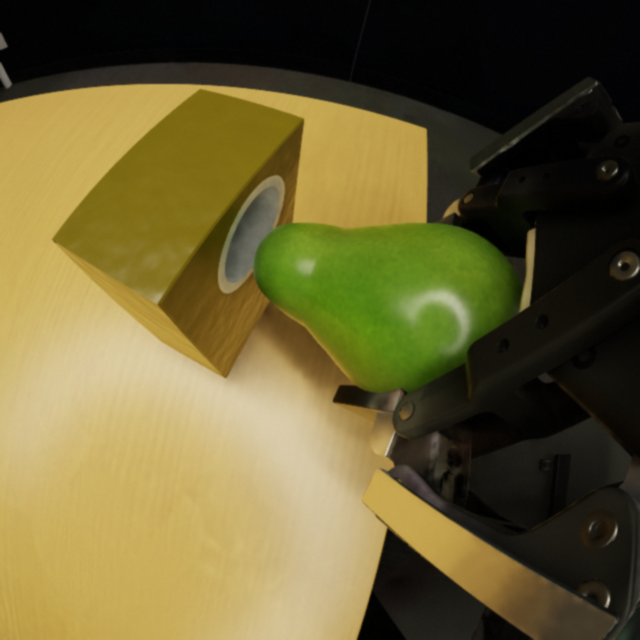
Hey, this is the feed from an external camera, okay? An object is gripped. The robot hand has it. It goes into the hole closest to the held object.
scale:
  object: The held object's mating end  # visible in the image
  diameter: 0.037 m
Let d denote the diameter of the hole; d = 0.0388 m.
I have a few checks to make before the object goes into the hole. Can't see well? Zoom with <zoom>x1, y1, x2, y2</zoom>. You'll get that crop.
<zoom>200, 30, 590, 420</zoom>
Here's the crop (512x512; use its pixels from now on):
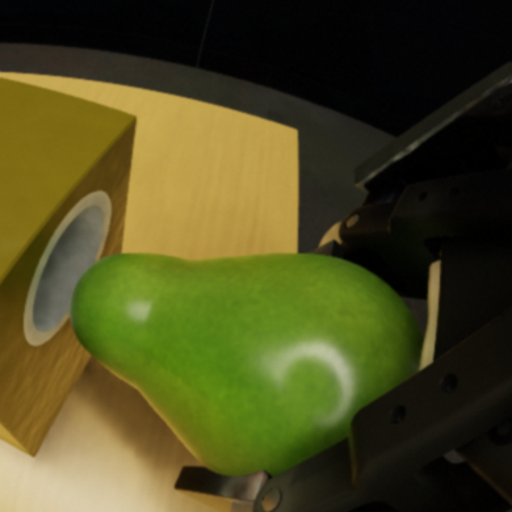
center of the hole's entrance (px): [70, 269]
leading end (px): [79, 291]
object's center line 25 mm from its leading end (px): [159, 322]
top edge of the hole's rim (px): [101, 208]
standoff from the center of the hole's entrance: 4 mm
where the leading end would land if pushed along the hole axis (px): [67, 286]
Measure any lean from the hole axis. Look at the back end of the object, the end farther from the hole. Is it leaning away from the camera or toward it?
Toward it
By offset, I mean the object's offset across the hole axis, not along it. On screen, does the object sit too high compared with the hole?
No
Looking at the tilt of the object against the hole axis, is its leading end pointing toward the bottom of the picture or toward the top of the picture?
down
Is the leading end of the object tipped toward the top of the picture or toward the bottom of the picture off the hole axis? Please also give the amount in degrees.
4° down
